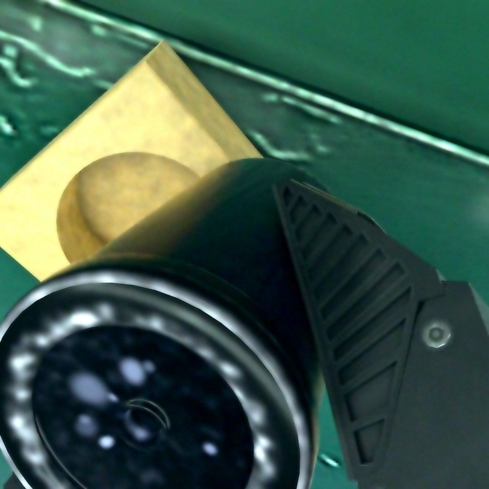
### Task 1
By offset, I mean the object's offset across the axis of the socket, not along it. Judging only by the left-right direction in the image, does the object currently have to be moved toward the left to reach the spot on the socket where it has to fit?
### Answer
Yes
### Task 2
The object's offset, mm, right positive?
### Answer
41.7 mm
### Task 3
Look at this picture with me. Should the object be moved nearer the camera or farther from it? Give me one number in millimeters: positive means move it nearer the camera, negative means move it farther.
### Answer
-12.6 mm
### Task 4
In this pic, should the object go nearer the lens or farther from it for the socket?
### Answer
Farther
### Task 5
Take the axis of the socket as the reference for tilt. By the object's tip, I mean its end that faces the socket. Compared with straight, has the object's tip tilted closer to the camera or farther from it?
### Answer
Farther from the camera.
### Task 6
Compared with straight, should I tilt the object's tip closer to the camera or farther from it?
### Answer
Closer to the camera.
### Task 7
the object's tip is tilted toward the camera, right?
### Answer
no
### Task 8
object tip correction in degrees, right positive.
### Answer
-15.4
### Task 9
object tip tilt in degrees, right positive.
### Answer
15.4
